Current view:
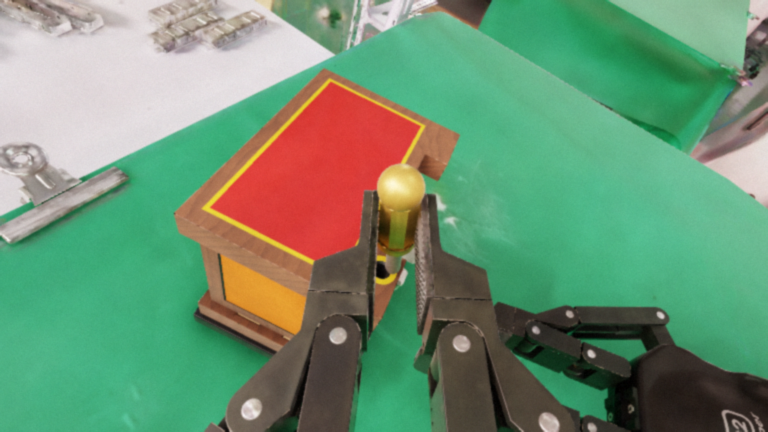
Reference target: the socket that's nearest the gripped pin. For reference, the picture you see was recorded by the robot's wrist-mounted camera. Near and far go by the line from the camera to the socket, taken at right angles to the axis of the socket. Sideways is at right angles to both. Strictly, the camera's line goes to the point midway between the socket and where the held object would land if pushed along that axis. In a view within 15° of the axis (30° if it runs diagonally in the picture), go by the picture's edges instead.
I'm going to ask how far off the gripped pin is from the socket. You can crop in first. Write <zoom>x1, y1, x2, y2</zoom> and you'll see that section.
<zoom>340, 190, 440, 290</zoom>
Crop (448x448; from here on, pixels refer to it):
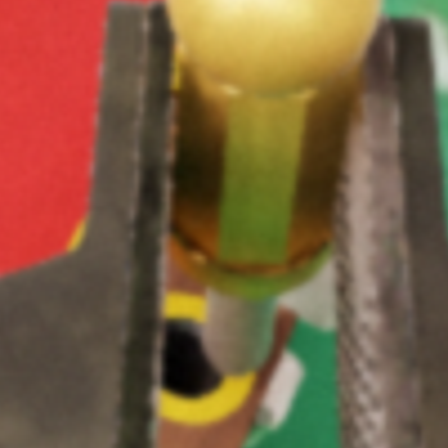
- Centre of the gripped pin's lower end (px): [235, 358]
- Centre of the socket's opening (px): [185, 357]
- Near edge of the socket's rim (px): [167, 387]
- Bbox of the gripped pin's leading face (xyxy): [207, 333, 262, 383]
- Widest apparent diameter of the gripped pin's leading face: 56 px
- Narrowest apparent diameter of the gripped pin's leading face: 50 px
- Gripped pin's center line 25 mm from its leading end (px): [250, 215]
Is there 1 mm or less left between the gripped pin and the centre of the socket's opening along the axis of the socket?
Yes
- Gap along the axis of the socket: 1 mm
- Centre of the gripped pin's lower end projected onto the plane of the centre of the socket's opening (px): [232, 363]
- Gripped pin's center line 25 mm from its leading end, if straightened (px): [324, 210]
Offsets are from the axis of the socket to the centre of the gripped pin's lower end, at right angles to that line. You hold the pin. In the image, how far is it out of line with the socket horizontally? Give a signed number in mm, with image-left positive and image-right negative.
-4 mm
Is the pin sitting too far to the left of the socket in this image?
No
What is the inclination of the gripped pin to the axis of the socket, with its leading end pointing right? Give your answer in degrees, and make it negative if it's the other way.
11
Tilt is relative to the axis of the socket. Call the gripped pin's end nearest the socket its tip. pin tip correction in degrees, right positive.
-11
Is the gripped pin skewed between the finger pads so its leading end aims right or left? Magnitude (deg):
0 degrees
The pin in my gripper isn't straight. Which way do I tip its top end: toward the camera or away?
Away from the camera.
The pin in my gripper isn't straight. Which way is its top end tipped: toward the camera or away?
Toward the camera.
